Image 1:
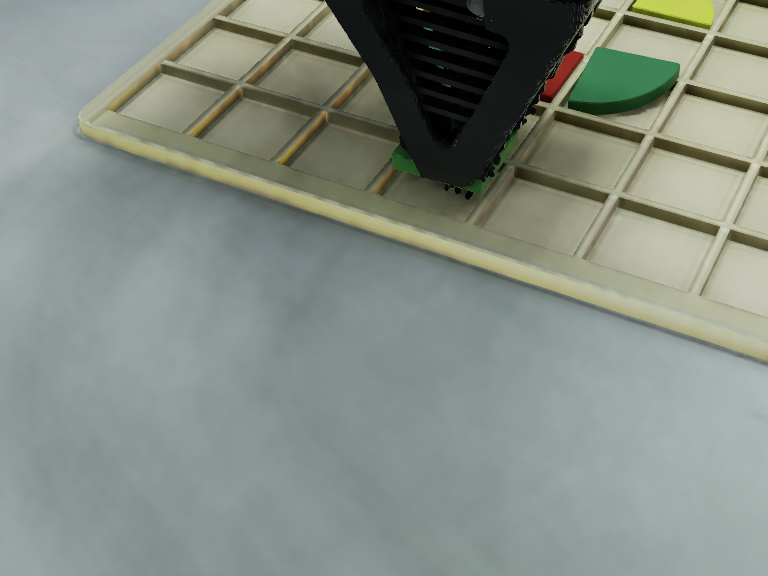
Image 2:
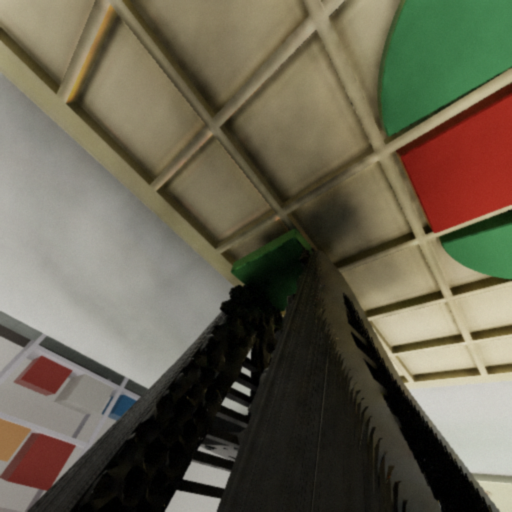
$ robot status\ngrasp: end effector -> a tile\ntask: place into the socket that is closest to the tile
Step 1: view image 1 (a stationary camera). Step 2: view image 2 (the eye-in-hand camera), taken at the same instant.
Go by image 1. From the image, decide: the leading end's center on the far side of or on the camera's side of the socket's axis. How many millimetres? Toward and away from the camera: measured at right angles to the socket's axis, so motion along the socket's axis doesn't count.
4.1 mm to the far side
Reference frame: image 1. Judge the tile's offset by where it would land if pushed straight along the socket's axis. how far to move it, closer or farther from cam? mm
closer, 4.1 mm
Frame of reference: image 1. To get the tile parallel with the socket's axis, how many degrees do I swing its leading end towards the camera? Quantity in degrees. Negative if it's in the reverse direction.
0
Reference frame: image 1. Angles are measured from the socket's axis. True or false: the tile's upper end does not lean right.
false
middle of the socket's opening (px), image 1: (439, 178)
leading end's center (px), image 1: (455, 154)
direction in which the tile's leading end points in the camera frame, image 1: [0.00, 0.73, 0.68]
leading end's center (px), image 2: (285, 271)
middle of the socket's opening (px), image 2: (271, 263)
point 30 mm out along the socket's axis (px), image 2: (256, 338)
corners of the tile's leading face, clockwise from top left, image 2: (232, 262), (295, 227), (340, 280), (278, 303)
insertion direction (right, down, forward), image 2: [0.18, -0.64, 0.74]
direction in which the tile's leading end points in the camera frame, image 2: [0.16, -0.66, 0.73]
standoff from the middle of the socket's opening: 4.9 mm
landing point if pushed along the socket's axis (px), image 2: (286, 261)
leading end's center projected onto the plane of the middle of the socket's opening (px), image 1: (455, 169)
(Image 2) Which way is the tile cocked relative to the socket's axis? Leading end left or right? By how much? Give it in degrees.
1° left
